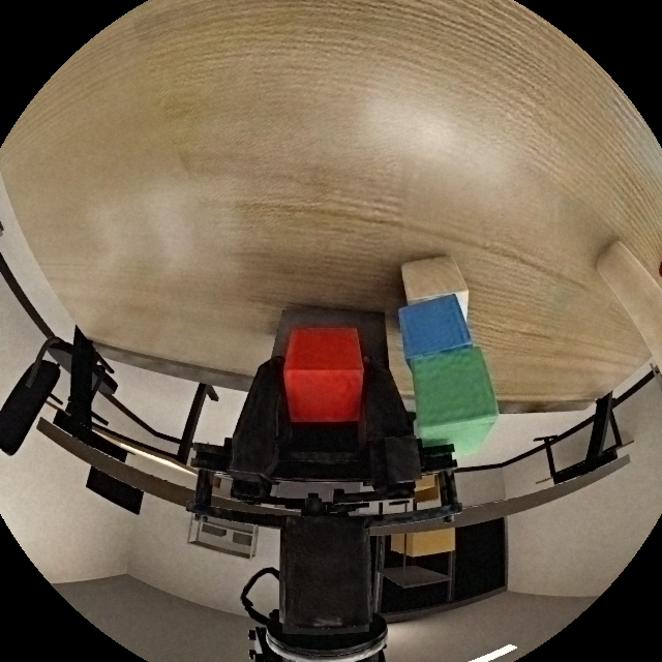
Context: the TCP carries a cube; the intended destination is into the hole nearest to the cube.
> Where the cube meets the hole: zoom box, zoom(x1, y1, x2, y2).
zoom(250, 300, 410, 460)
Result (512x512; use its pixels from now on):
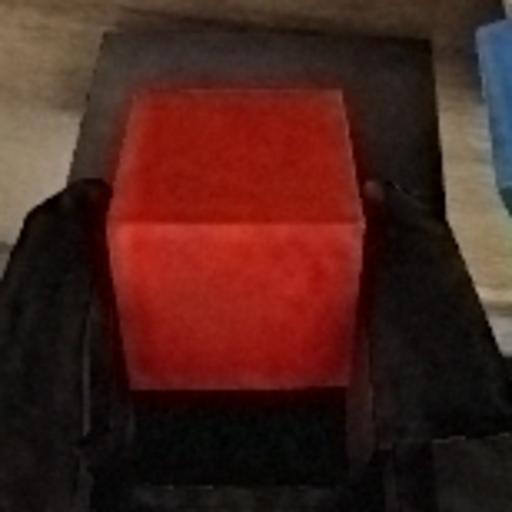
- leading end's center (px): (238, 312)
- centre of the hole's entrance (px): (191, 336)
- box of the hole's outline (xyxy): [63, 236, 308, 449]
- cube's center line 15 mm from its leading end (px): (234, 234)
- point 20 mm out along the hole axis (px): (175, 275)
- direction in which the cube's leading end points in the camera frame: [0.03, 0.86, 0.51]
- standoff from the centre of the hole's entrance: 7.1 mm
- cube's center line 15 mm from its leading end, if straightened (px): (232, 263)
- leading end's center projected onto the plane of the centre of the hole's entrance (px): (241, 332)

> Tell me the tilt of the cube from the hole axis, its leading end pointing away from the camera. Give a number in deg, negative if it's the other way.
-19

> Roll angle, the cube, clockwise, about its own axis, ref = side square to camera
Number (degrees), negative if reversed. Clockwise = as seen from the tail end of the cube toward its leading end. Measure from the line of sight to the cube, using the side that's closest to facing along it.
+3

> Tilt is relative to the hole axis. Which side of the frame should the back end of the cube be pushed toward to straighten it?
Left

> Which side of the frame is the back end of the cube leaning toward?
Right

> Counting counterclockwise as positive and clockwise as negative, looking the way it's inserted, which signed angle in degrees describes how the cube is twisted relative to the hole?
5°

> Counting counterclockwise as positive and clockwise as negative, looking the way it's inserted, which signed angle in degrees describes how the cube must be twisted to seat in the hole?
-5°
